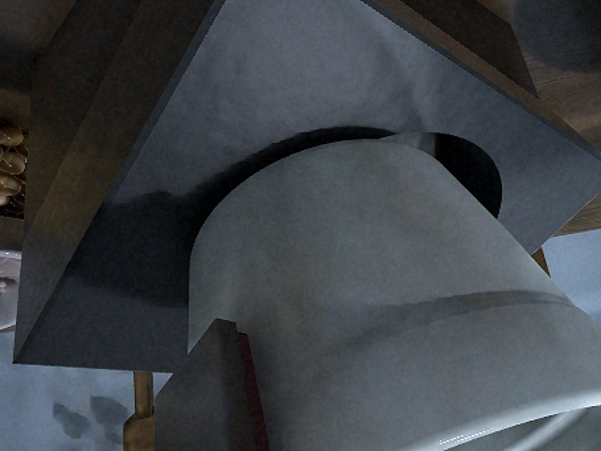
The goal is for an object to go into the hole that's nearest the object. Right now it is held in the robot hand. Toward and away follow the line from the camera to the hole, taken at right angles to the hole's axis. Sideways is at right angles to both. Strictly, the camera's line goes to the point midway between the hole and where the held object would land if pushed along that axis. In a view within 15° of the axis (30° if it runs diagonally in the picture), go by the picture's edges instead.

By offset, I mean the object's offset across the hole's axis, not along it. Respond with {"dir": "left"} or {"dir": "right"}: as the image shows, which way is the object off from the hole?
{"dir": "left"}

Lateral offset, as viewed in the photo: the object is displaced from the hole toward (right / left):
Left

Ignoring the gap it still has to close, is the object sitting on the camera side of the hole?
Yes

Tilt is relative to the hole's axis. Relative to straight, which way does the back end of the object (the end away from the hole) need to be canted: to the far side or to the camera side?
Camera side

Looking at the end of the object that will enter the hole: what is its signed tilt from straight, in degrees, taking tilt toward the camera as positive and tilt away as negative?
3°

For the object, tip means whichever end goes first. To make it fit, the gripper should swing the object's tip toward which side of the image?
Left
